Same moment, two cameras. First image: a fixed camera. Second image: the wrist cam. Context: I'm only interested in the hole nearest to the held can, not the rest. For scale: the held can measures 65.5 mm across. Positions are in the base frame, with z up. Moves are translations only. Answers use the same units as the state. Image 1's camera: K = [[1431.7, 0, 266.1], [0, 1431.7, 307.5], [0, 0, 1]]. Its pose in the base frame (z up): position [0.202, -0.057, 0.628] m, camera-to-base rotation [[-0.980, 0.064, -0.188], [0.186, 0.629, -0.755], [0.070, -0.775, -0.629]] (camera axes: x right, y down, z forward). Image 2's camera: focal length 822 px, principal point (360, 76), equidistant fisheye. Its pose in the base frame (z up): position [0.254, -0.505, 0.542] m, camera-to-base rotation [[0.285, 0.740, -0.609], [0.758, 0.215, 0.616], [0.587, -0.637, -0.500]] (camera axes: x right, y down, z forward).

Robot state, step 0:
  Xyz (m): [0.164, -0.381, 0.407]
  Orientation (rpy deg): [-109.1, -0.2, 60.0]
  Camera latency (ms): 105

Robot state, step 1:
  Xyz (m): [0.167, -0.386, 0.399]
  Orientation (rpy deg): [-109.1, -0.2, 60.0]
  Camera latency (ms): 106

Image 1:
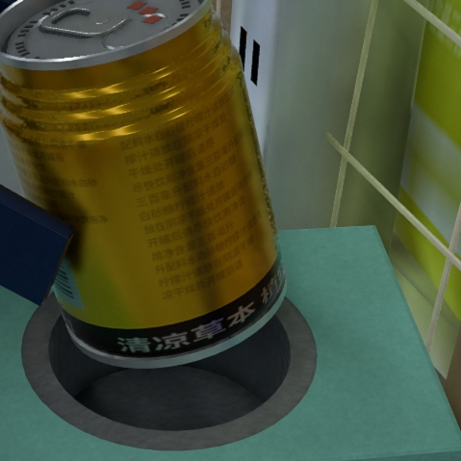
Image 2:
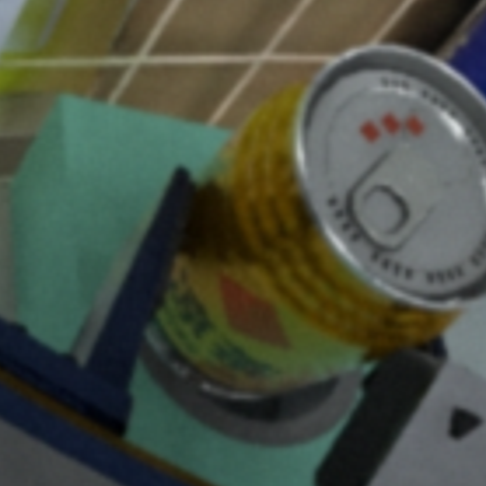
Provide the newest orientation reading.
[-109.1, -0.2, 60.0]
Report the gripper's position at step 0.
[0.164, -0.381, 0.407]
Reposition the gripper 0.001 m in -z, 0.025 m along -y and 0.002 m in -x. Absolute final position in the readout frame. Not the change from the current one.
[0.165, -0.411, 0.398]
